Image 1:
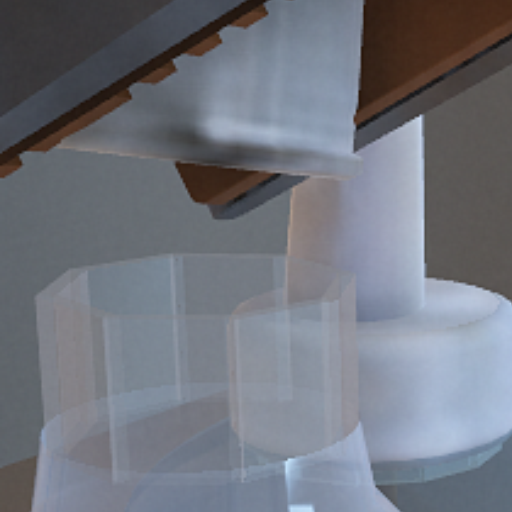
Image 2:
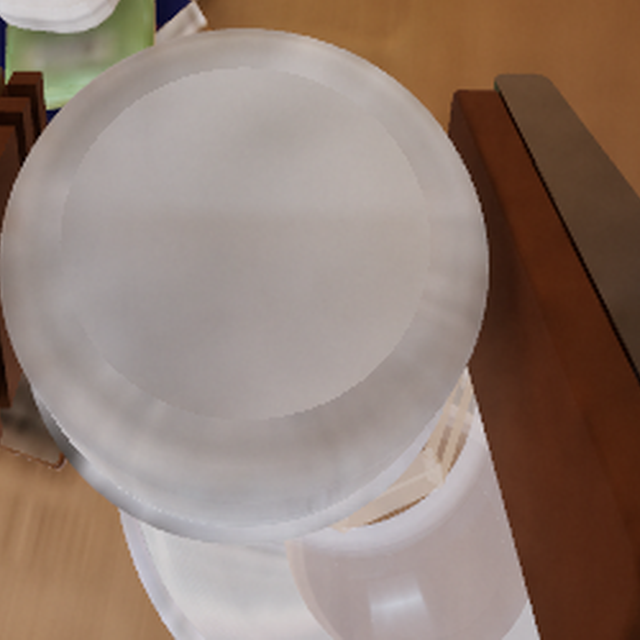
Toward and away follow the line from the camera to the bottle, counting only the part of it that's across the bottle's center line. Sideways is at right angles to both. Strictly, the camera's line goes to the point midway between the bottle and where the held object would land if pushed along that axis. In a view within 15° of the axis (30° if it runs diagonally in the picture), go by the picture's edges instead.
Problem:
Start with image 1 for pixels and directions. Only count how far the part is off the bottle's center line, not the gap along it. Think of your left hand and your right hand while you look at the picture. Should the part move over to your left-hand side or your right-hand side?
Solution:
It should move over to the right-hand side.
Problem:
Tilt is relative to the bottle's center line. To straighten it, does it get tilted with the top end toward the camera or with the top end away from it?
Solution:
Top toward
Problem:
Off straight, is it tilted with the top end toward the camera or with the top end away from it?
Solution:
Top away
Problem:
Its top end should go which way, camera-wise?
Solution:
Toward the camera.
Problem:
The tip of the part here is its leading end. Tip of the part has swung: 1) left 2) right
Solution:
1
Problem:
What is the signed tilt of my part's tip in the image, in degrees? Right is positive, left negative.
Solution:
-8°
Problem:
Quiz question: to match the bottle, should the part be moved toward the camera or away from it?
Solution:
Away from it
